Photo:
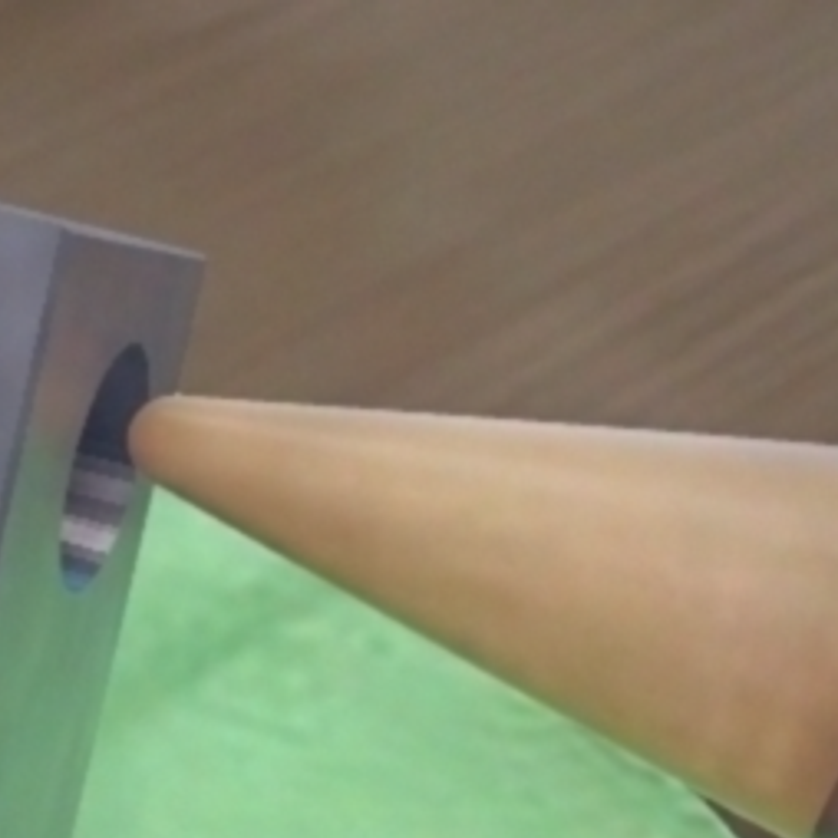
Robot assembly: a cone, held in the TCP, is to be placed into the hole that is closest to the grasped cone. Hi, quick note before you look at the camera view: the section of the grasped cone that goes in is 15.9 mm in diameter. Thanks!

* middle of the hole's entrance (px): (106,469)
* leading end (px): (130,428)
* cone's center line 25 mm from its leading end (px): (470,534)
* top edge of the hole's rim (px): (138,343)
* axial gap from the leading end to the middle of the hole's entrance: 1.4 mm
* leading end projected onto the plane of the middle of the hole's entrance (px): (112,423)
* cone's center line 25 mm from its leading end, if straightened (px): (473,518)

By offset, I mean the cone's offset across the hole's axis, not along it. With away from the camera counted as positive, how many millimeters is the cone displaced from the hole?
-1.5 mm

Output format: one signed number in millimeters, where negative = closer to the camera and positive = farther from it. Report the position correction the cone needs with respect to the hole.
1.5

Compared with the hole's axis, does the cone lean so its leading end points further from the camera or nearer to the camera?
nearer

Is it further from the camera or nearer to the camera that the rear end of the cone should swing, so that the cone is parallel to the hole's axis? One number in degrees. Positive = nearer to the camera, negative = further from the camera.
2
